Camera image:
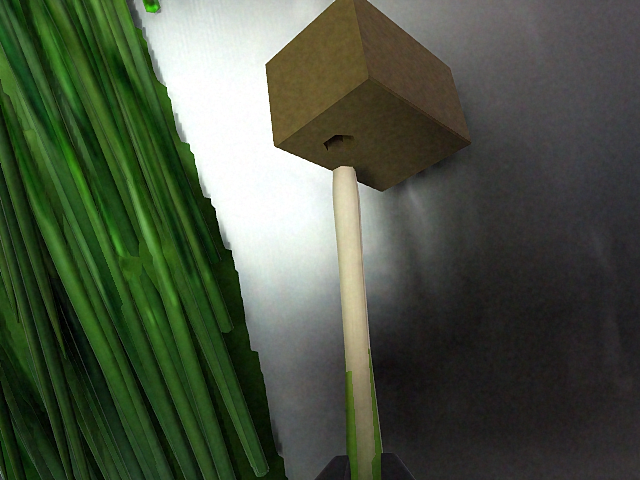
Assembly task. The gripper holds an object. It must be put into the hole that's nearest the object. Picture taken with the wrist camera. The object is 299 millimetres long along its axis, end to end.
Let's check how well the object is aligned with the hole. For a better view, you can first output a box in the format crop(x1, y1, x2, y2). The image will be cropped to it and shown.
crop(250, 110, 430, 290)
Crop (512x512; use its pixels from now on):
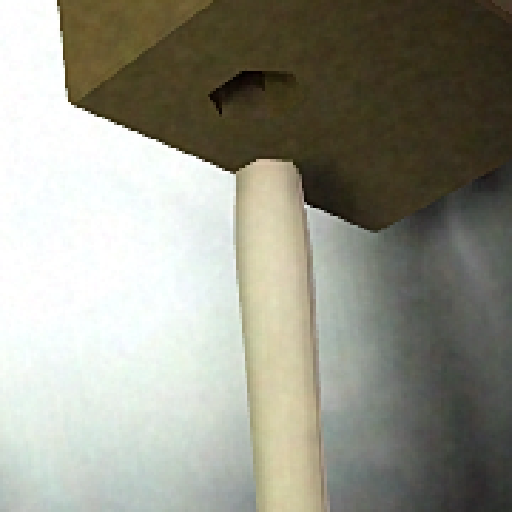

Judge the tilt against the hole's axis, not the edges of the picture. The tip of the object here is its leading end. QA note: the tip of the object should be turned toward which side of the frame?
Left

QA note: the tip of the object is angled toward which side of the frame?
Right

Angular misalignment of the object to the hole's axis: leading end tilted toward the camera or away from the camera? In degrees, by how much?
Toward, 4°

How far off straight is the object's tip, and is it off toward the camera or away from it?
4°, toward the camera
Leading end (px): (267, 161)
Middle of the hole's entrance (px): (257, 96)
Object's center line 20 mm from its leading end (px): (282, 371)
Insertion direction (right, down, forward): [-0.12, -0.91, 0.39]
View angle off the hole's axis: 57°
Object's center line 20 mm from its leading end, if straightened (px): (300, 363)
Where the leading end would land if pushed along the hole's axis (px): (256, 95)
